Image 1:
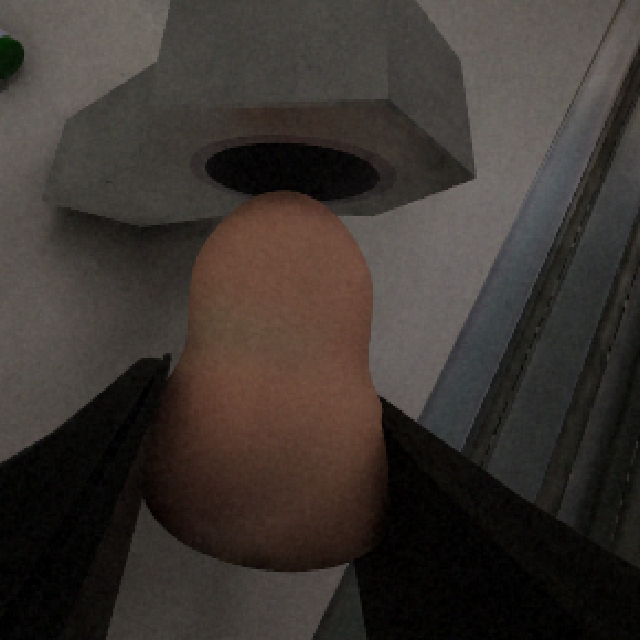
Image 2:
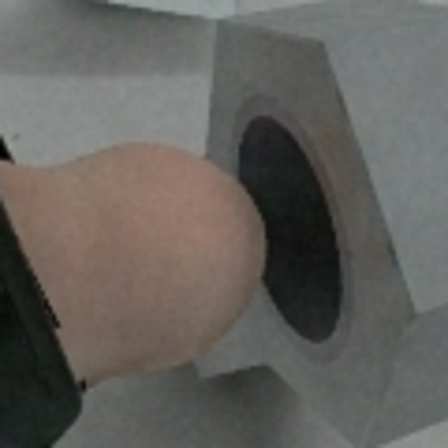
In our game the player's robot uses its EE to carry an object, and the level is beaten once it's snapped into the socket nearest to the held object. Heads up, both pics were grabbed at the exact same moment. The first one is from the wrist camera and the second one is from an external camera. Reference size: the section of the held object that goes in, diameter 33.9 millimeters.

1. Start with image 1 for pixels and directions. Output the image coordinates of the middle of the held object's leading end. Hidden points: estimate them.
[287, 191]

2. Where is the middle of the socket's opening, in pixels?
[290, 177]

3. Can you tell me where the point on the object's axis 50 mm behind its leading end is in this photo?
[266, 492]

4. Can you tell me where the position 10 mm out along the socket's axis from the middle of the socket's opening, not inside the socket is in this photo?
[288, 223]

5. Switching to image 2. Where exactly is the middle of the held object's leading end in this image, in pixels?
[261, 225]

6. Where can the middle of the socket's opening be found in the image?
[284, 230]

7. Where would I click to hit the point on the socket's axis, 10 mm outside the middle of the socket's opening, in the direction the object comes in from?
[226, 247]

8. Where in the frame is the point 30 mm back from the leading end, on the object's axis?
[76, 274]

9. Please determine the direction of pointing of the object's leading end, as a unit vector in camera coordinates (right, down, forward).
[0.90, -0.25, 0.37]

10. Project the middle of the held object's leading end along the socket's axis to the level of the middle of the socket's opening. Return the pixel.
[283, 219]

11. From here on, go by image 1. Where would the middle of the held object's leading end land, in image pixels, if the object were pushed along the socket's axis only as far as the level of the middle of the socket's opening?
[289, 174]

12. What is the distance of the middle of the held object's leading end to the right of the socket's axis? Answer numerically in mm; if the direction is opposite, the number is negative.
-0.4

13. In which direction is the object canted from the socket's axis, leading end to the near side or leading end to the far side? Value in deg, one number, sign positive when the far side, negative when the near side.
0

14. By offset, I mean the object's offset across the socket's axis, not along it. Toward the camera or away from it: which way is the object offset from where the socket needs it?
Toward

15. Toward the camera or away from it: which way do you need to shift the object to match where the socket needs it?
Away

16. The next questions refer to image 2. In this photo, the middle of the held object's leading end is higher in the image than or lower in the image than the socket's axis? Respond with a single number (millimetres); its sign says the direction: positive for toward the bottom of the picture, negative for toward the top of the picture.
-1.8
